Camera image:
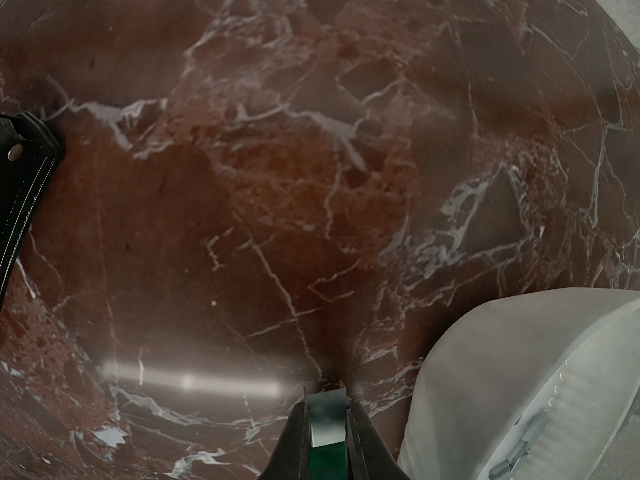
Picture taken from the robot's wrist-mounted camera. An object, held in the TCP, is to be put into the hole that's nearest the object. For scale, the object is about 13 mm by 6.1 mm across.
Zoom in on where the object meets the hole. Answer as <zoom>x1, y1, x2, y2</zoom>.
<zoom>240, 340, 380, 480</zoom>
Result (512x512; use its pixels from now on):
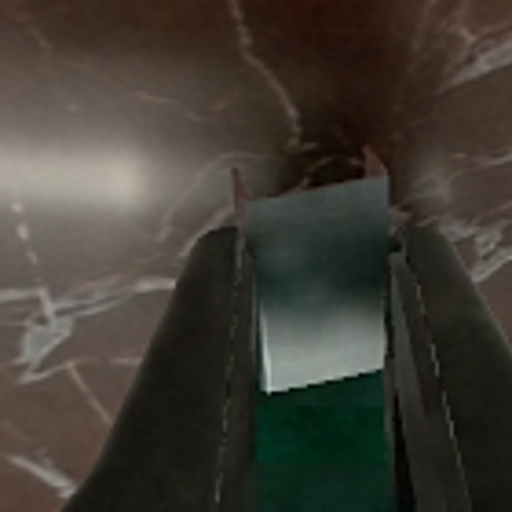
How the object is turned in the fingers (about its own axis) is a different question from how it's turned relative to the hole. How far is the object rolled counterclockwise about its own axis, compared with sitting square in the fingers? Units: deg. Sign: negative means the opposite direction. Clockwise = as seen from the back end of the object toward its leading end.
13
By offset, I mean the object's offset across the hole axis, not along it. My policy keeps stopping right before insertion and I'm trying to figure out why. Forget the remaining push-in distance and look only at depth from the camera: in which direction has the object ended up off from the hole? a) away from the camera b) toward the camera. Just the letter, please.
a
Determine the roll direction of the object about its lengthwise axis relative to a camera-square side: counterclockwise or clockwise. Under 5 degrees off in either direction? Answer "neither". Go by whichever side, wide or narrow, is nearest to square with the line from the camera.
Counterclockwise
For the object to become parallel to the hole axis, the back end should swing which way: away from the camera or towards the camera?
Towards
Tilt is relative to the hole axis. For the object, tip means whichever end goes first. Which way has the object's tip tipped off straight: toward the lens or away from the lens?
Toward the lens, by 4°.
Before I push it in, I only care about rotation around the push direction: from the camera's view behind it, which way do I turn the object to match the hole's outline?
Clockwise
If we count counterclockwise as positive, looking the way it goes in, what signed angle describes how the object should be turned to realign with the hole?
-15°
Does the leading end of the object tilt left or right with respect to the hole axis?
Right
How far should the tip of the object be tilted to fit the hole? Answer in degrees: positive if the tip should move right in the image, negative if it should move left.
-4°
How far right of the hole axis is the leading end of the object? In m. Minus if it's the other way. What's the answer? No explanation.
0.0001
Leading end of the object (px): (321,361)
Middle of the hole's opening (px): (317,434)
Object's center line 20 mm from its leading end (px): (311,201)
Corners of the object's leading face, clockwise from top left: (249,355), (374,329), (394,365), (263,393)
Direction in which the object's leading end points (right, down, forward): [0.05, 1.00, 0.07]
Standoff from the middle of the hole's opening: 0.0098 m
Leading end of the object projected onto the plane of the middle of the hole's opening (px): (319,422)
